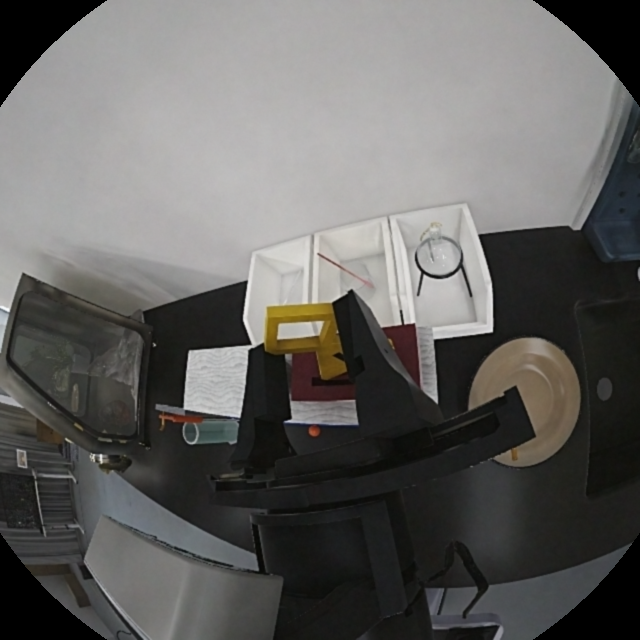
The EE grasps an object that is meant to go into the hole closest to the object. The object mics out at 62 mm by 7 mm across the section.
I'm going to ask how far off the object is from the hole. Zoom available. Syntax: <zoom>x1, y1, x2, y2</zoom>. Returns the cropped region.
<zoom>250, 250, 460, 460</zoom>
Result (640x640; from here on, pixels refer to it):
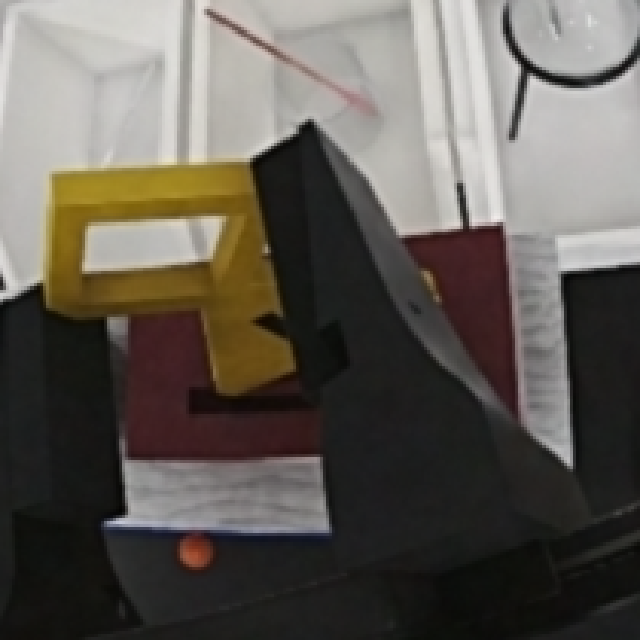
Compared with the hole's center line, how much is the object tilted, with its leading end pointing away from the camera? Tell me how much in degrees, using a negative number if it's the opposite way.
-10
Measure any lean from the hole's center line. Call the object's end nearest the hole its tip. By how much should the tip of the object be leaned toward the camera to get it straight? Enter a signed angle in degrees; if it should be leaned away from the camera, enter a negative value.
-10°
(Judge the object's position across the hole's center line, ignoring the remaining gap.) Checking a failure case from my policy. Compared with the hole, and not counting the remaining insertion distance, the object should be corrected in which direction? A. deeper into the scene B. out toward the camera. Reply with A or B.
A
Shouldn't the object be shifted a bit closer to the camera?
No
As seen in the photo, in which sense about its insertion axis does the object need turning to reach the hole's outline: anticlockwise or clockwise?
clockwise
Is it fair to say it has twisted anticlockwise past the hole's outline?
Yes
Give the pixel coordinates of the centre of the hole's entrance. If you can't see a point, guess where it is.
(297, 395)
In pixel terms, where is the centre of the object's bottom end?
(329, 341)
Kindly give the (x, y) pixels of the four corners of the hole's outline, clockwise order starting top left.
(187, 387), (416, 372), (418, 402), (187, 415)
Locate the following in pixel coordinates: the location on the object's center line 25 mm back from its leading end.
(281, 315)
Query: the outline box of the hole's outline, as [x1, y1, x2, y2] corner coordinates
[187, 372, 418, 415]
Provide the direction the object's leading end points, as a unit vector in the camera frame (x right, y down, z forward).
[0.55, 0.36, 0.75]
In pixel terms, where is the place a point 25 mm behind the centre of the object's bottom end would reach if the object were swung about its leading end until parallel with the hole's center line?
(297, 324)
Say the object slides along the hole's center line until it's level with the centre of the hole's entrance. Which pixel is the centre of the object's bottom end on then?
(335, 344)
